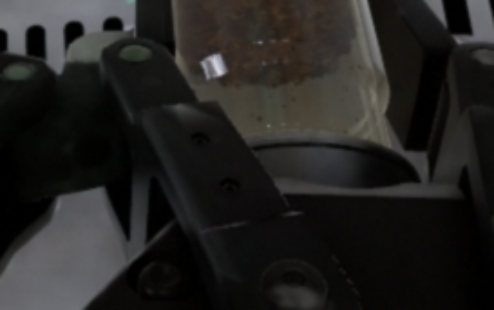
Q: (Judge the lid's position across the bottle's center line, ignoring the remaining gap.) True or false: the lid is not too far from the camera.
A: False
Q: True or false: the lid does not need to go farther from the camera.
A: True
